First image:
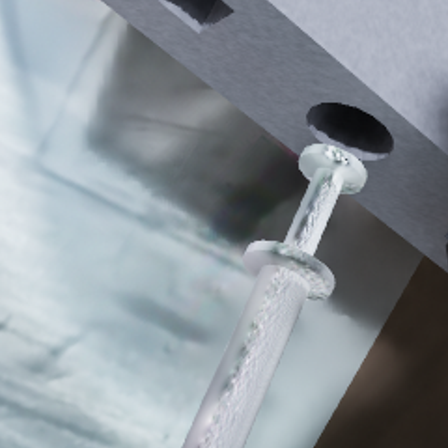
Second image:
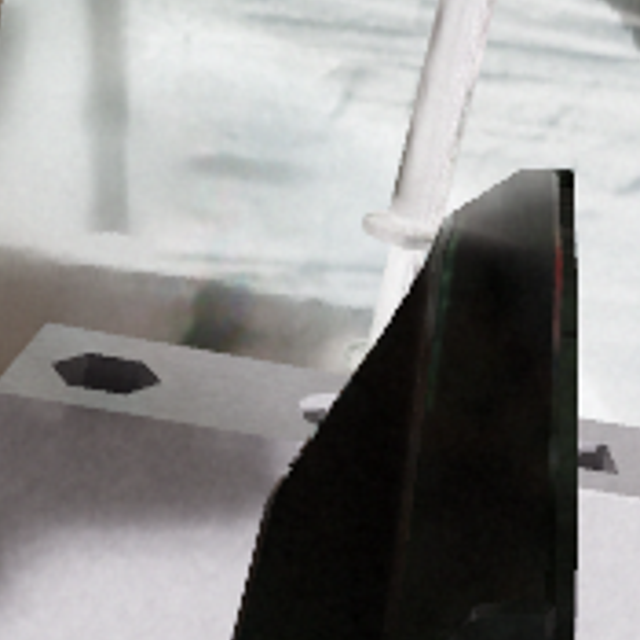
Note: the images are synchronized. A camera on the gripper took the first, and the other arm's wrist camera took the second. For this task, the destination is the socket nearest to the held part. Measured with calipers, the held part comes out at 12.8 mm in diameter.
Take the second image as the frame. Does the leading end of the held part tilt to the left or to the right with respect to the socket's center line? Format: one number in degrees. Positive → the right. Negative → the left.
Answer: 0
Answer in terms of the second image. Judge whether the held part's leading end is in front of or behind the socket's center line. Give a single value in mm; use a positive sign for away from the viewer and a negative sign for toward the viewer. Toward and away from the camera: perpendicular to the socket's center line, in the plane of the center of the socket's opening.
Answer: -3.3
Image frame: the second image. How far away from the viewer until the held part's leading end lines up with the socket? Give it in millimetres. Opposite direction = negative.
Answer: 3.3
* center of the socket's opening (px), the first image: [349, 132]
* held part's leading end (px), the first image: [334, 165]
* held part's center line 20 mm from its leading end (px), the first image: [283, 283]
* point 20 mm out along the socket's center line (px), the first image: [301, 243]
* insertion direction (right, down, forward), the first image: [0.37, -0.83, 0.41]
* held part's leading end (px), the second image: [380, 364]
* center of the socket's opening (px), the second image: [350, 414]
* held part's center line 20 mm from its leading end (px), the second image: [415, 215]
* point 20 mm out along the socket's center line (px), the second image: [385, 268]
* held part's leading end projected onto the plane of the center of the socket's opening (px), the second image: [365, 427]
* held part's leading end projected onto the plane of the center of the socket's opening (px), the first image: [354, 119]
